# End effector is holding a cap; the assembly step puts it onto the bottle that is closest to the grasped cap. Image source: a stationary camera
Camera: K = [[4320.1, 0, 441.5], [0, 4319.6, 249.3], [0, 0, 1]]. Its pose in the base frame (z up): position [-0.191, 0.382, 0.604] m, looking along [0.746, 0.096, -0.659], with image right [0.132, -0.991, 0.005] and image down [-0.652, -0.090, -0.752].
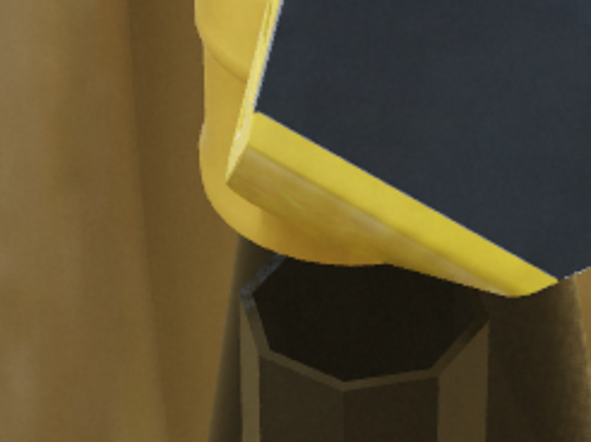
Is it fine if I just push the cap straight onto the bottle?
No. Shift the cap 1.1 mm right and 5.1 mm to the near side. Then push it straight on.
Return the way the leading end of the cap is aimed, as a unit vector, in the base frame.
[-0.01, 0.01, -1.00]
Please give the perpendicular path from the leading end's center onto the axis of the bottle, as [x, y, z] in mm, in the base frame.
[-4.9, -1.9, 0.0]
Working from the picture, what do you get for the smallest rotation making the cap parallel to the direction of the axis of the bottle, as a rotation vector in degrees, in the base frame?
[0, -1, 0]
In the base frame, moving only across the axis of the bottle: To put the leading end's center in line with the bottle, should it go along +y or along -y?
-y
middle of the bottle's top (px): (364,305)
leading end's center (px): (353,166)
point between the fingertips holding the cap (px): (288,96)
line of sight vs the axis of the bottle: 48 deg
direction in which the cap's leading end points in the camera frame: [-0.01, 0.76, 0.65]
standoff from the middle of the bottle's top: 16.1 mm
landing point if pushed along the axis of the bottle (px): (354,275)
